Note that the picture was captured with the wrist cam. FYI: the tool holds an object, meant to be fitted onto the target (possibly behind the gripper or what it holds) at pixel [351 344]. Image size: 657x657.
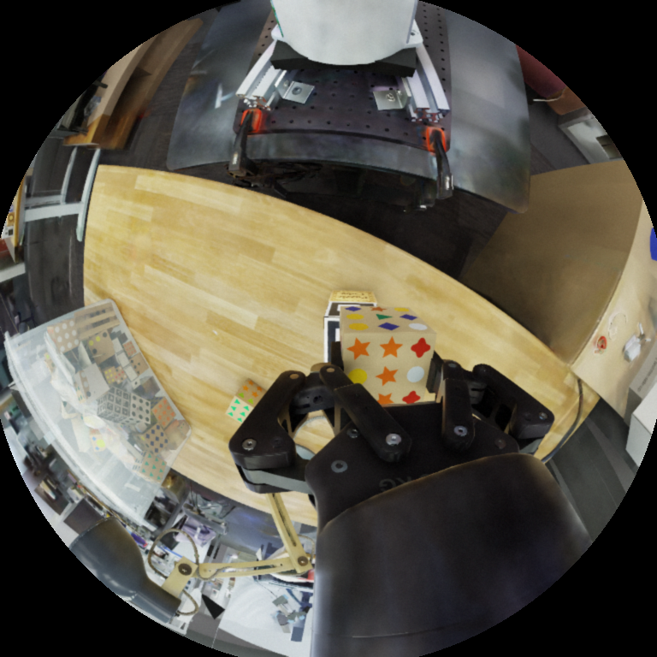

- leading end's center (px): (373, 339)
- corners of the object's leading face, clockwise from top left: (340, 305), (409, 306), (402, 368), (338, 369)
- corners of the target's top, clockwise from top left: (323, 316), (382, 318), (377, 369), (324, 367)
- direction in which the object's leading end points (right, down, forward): [0.02, -0.35, 0.94]
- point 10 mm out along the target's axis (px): (351, 348)
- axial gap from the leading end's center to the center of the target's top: 32.1 mm
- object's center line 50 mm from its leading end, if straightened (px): (379, 372)
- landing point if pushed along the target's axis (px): (370, 325)

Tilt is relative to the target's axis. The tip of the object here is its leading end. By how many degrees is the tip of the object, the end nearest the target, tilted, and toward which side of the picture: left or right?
4° to the left

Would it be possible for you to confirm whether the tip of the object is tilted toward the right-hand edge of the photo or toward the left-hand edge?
It is tilted toward the left-hand edge.

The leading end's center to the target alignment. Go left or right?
left

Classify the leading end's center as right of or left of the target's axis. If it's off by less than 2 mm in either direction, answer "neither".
right

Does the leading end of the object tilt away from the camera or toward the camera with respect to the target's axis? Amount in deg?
away, 1°

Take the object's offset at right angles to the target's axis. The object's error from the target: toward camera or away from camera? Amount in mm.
Toward camera, 18.1 mm.
